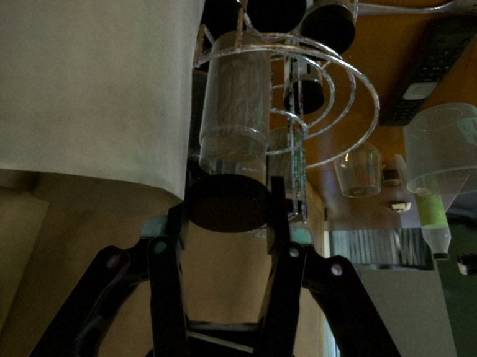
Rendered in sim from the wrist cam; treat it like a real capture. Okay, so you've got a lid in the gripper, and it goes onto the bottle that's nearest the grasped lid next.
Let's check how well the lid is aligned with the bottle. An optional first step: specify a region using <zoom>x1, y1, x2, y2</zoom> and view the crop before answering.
<zoom>160, 100, 310, 250</zoom>
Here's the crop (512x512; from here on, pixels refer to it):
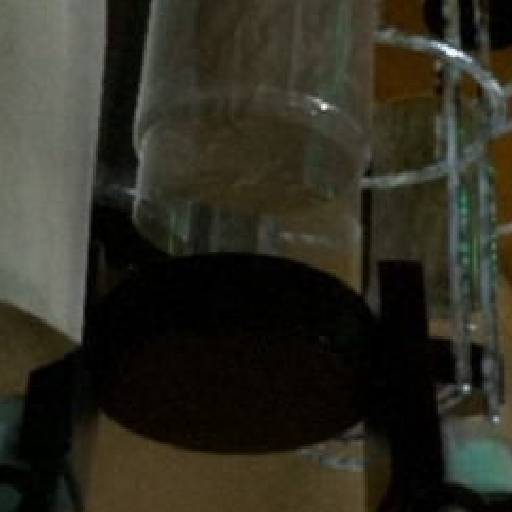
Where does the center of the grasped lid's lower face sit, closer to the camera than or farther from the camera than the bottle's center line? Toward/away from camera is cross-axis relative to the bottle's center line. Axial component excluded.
closer
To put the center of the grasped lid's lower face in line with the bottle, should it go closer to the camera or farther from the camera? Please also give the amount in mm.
3 mm farther
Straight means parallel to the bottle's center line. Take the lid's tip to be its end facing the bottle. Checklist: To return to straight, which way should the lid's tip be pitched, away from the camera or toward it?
The tip should be pitched 13° toward the camera.
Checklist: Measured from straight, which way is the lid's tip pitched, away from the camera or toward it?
The tip is pitched 13° away from the camera.
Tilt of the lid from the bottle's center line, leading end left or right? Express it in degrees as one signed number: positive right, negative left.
-2
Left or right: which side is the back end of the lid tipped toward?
Right
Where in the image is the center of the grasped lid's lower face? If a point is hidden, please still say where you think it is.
(236, 331)
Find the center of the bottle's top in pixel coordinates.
(251, 169)
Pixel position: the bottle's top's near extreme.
(255, 115)
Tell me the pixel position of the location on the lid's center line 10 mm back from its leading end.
(234, 386)
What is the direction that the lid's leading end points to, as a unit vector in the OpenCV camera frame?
[0.02, -0.82, 0.57]
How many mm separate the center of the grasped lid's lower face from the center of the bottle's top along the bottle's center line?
32 mm
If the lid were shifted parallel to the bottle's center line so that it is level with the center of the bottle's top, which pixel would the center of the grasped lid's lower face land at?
(249, 161)
